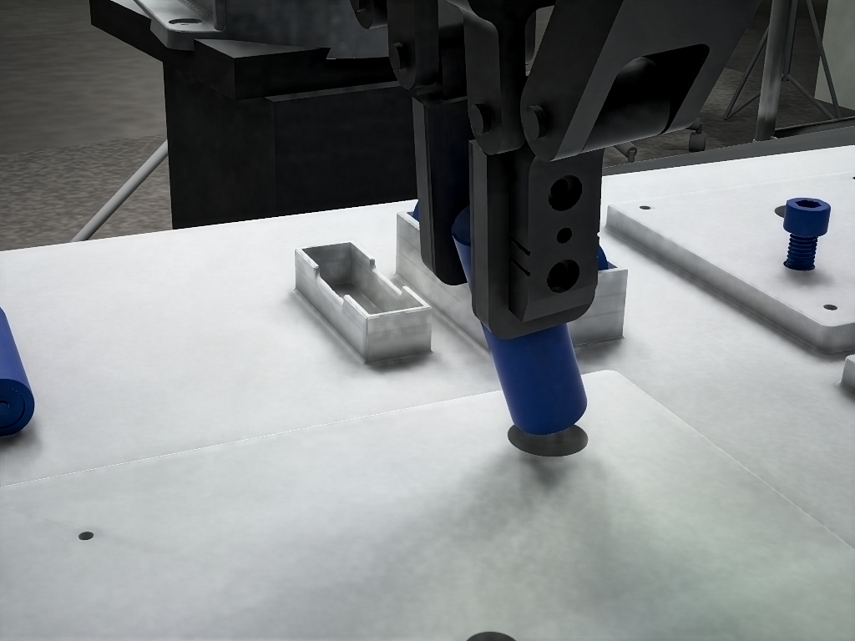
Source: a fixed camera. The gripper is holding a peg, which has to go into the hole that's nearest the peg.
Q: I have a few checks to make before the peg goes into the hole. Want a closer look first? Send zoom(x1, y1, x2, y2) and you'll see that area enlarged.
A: zoom(440, 280, 690, 530)
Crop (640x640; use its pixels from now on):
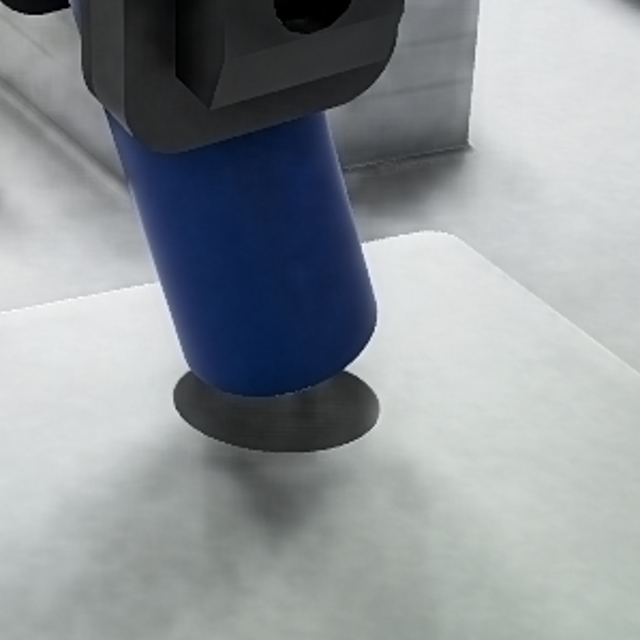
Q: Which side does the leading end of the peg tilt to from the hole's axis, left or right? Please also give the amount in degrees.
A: Right, 14.9°
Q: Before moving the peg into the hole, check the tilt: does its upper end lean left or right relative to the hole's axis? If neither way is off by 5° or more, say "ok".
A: Left
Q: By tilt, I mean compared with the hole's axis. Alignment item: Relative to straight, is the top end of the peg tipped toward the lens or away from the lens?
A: The top end is tipped 16.8° toward the lens.
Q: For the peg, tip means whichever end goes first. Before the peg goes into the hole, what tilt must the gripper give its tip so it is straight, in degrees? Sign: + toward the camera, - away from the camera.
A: +16.8°
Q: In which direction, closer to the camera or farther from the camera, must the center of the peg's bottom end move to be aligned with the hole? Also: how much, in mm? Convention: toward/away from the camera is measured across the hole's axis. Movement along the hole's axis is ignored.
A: Farther, 3.0 mm
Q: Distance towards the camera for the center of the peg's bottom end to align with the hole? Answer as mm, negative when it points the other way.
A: -3.0
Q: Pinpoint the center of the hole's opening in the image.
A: (276, 400)
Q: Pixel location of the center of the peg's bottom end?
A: (280, 329)
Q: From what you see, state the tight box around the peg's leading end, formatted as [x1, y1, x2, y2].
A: [182, 261, 378, 401]
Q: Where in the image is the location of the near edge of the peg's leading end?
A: (283, 399)
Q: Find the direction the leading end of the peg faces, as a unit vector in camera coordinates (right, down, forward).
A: [0.27, 0.75, 0.60]
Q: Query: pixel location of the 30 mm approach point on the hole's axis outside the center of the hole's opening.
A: (299, 65)
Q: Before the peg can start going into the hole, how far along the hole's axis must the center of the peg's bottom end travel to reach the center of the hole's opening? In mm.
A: 8.1 mm
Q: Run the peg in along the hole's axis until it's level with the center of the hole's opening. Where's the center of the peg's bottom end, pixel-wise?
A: (274, 418)
